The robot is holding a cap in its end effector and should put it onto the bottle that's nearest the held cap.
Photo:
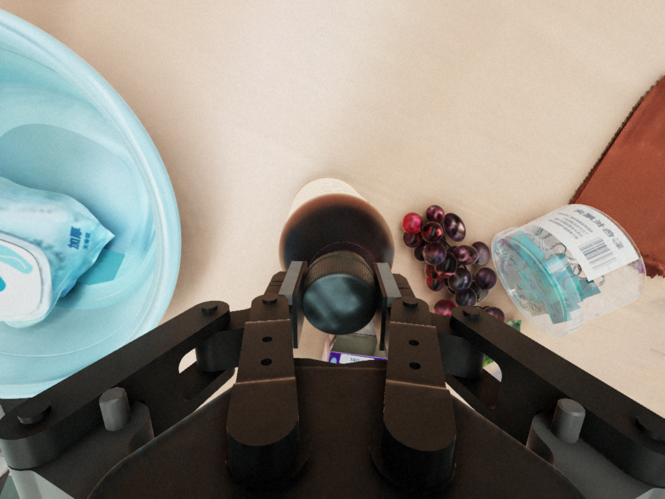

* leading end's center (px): (339, 283)
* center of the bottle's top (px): (342, 275)
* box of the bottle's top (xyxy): [308, 242, 376, 307]
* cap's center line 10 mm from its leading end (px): (339, 296)
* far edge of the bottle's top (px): (349, 306)
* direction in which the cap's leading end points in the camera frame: [0.02, -0.43, 0.90]
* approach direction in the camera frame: [-0.06, -0.29, 0.96]
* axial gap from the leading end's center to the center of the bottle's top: 9.1 mm
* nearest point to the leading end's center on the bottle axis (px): (344, 283)
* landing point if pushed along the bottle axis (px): (337, 275)
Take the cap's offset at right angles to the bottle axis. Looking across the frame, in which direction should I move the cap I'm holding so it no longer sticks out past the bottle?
To the right.
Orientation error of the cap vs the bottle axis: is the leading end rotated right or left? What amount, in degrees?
7 degrees right
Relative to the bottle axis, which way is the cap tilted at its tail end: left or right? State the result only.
left
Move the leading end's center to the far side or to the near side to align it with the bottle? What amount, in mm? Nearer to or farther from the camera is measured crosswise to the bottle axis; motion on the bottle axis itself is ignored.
0.5 mm to the far side
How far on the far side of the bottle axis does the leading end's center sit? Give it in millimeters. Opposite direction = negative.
-0.5
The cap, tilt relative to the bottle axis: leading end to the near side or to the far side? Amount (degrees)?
8 degrees to the near side
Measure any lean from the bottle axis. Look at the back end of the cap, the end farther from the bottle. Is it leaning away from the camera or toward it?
Away
